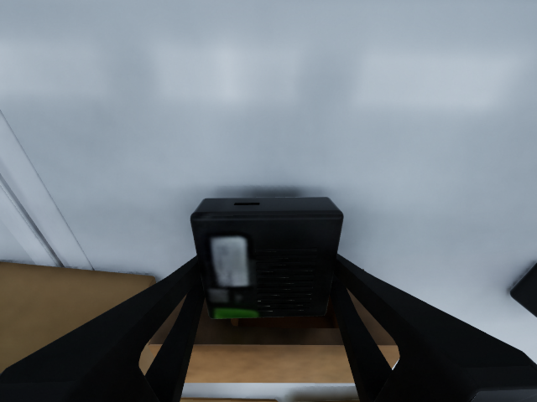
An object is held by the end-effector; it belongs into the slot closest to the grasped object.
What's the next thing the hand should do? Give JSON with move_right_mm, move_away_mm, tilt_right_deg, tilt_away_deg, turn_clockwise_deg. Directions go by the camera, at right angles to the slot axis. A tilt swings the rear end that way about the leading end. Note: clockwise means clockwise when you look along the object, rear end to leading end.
{"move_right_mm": 15.2, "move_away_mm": 3.6, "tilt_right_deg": 2, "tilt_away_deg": -5, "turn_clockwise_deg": 1}
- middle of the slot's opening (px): (290, 305)
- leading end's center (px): (267, 303)
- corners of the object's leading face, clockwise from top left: (216, 290), (316, 288), (326, 317), (208, 320)
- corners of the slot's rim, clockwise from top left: (236, 285), (340, 286), (356, 328), (229, 327)
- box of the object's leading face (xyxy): [208, 288, 326, 320]
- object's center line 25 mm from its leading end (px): (267, 273)
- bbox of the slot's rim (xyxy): [229, 285, 356, 328]
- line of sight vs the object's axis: 38°
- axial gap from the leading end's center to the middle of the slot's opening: 4.2 mm
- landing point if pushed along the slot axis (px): (267, 307)
